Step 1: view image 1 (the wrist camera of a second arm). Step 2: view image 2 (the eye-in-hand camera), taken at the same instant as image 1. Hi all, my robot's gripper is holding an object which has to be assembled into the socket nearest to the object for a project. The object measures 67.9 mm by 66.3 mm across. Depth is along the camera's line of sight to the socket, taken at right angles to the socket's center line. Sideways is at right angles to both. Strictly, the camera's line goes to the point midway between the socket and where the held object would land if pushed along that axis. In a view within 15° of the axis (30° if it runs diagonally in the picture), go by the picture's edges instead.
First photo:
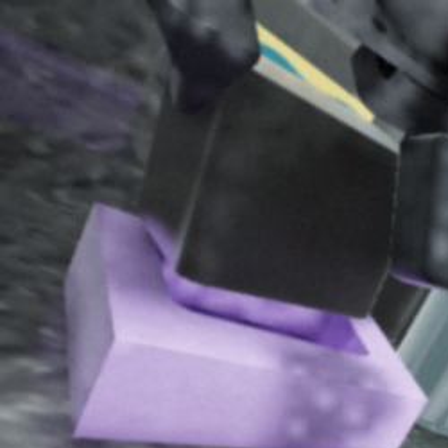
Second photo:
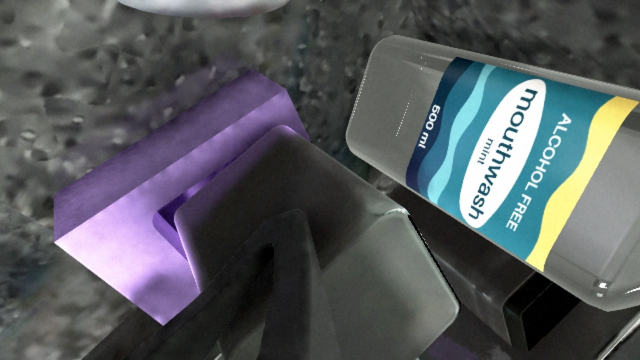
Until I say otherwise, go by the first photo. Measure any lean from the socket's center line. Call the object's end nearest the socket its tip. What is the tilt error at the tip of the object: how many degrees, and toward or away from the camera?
2° away from the camera

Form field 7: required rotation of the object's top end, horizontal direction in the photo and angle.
Right, 5°

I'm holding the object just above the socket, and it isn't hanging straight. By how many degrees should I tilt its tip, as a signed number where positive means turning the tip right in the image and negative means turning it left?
-5°

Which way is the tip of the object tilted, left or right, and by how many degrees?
Right, 5 degrees

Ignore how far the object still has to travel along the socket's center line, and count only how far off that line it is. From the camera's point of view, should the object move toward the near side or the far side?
Toward the near side.

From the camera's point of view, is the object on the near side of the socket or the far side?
The far side.

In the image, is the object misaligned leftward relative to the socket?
Yes

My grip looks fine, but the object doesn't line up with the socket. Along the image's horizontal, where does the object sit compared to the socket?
To the left of it.

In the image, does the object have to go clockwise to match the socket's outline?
Yes.

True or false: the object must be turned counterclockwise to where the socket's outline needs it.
False
